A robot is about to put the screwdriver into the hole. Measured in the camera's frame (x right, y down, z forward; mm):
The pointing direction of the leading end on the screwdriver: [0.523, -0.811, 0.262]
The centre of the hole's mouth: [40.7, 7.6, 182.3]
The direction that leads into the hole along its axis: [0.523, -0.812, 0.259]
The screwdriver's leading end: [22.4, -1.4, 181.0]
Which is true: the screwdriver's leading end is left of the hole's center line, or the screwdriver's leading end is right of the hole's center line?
left
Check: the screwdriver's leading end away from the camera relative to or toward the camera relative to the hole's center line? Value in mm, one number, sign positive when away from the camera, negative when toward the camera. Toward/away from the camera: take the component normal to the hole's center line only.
-4.0
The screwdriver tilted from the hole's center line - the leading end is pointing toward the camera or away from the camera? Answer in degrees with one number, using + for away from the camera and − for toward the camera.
0
